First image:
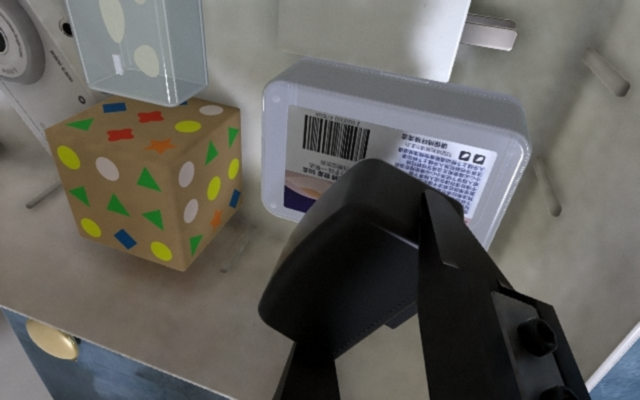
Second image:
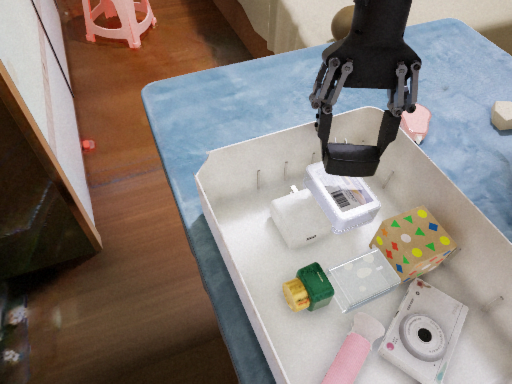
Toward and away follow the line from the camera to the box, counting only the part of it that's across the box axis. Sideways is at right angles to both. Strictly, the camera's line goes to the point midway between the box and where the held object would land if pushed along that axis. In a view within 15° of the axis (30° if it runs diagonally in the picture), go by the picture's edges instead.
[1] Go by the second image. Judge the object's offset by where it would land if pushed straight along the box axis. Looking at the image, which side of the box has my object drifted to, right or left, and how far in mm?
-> Left, 0.6 mm
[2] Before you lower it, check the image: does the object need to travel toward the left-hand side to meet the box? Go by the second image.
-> No
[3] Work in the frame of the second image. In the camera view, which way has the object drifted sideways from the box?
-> To the left
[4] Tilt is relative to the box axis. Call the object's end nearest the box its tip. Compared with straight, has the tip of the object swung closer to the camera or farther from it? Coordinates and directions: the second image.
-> closer
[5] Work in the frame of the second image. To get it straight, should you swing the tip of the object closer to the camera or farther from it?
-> farther
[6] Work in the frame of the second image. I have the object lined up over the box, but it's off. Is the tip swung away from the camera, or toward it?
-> Toward the camera.
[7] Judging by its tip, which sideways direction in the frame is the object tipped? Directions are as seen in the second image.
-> Right
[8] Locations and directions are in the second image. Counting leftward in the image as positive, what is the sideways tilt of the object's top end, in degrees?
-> 1.7°
